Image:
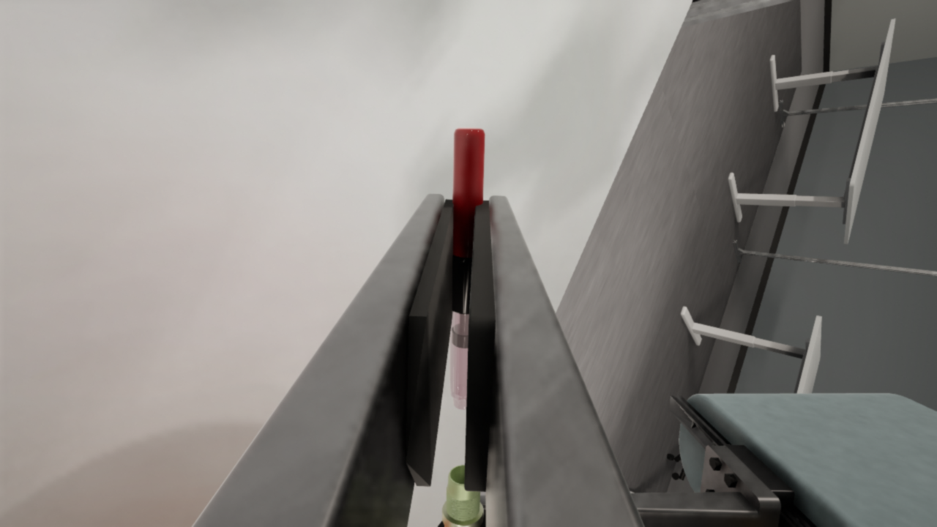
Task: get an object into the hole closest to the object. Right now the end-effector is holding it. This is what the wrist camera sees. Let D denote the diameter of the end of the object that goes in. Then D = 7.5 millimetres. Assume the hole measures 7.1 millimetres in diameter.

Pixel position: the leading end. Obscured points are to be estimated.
(463, 402)
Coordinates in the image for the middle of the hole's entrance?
(463, 474)
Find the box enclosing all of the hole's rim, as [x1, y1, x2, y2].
[450, 465, 477, 484]
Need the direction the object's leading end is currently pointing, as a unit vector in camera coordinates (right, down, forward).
[-0.02, 0.93, 0.38]
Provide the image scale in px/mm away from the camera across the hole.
2.6
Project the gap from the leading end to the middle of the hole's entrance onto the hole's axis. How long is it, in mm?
17.3 mm
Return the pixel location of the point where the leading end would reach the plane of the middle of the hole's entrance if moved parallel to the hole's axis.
(461, 459)
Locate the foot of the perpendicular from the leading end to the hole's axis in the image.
(465, 414)
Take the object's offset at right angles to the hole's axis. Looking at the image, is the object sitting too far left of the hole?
Yes
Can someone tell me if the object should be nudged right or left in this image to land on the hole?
It should be nudged right.
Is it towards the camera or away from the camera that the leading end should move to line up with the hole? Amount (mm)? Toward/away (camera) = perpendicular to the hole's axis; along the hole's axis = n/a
towards, 6.0 mm
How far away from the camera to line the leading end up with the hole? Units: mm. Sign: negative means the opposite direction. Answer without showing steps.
-6.0
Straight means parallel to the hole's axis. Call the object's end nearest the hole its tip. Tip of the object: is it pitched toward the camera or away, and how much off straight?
Away, 13°
